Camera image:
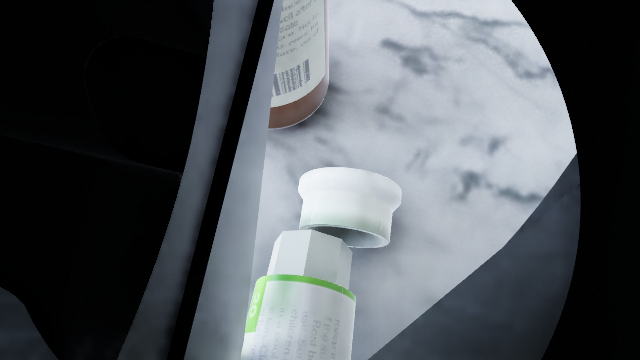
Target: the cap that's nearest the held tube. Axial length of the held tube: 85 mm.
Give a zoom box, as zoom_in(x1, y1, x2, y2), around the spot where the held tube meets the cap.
zoom_in(170, 130, 400, 360)
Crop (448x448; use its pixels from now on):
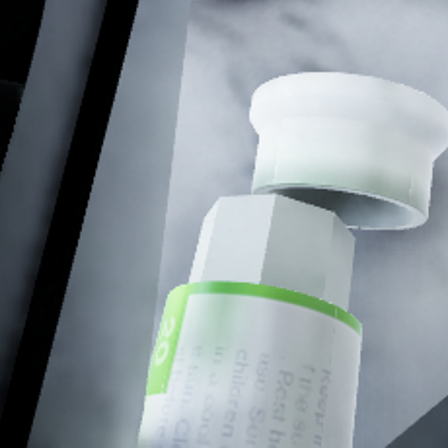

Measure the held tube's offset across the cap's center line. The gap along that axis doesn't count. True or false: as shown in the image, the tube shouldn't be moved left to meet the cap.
True

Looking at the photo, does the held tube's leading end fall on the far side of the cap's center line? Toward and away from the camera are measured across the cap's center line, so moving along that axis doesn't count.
No

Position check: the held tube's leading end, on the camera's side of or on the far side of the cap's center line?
Camera's side

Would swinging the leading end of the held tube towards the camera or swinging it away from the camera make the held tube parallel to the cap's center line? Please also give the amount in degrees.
13 degrees towards

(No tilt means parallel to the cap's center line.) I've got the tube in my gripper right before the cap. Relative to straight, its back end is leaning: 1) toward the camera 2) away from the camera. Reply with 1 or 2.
1

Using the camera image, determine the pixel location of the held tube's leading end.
[279, 227]

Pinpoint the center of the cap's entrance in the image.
[338, 209]

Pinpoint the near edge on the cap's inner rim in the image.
[343, 190]

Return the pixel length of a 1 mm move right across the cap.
6.1

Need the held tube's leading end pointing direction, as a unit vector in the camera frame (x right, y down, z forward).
[0.15, -0.82, 0.55]

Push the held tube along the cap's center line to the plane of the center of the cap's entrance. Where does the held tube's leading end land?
[284, 196]

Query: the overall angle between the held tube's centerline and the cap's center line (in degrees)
13

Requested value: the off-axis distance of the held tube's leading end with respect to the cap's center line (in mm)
9.4
